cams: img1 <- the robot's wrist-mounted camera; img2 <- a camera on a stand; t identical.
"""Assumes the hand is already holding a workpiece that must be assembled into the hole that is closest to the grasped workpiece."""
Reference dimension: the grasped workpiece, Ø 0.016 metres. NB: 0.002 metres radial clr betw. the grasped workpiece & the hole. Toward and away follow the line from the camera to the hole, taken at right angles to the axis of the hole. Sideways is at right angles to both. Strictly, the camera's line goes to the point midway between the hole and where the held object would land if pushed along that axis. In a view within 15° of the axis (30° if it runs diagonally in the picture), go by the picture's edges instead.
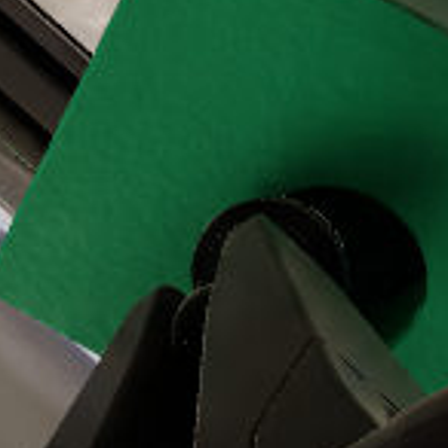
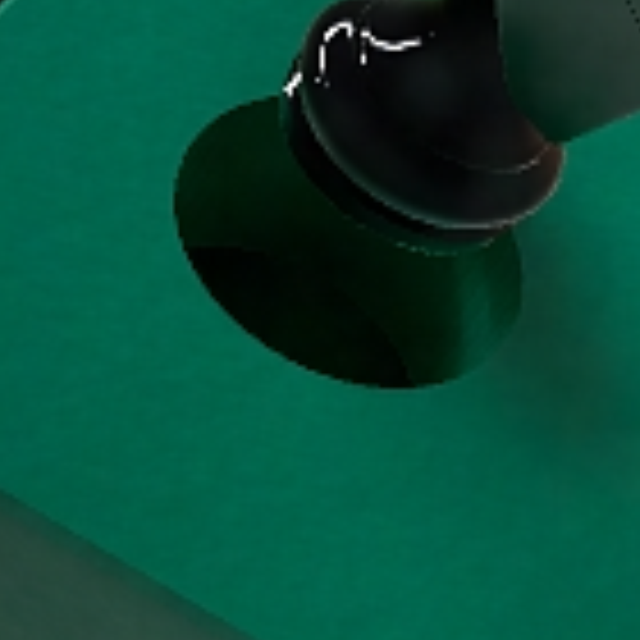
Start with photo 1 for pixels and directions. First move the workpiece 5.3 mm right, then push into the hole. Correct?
No. Swing the workpiece's tail end 6.0 degrees right and 5.1 degrees farther from the camera, pivoting on its leading end. Then make that move, and push it straight in.
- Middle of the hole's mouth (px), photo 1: (330, 277)
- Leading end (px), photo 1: (279, 265)
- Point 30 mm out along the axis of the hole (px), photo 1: (274, 425)
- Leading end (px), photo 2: (395, 154)
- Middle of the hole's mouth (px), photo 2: (355, 236)
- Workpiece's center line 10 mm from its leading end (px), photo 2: (490, 39)
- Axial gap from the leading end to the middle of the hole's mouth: 1.9 mm
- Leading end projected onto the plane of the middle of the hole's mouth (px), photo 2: (382, 174)
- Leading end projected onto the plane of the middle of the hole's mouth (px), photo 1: (282, 257)
